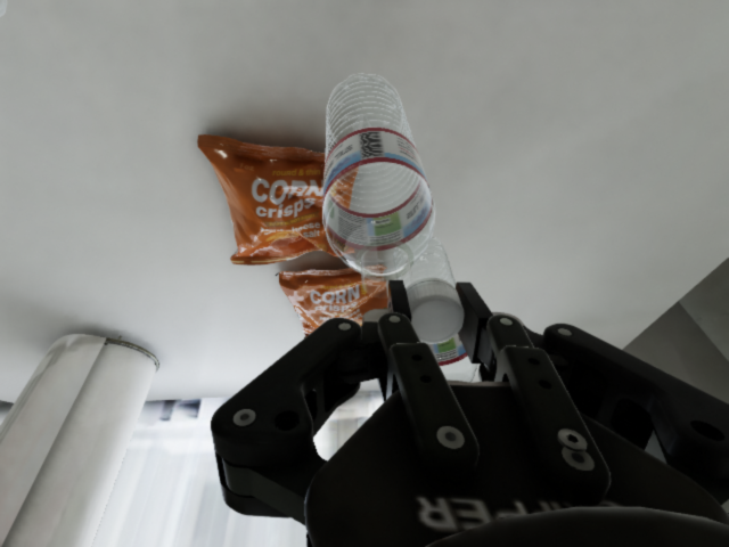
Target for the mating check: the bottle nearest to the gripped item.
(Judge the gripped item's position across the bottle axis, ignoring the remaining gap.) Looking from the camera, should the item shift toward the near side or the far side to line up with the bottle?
Near side
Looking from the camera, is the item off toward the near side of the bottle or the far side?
Far side
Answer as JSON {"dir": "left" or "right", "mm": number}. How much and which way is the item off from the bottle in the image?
{"dir": "right", "mm": 17.9}
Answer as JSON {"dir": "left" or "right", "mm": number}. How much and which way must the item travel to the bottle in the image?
{"dir": "left", "mm": 17.9}
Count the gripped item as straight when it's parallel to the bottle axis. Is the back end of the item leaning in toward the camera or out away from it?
toward
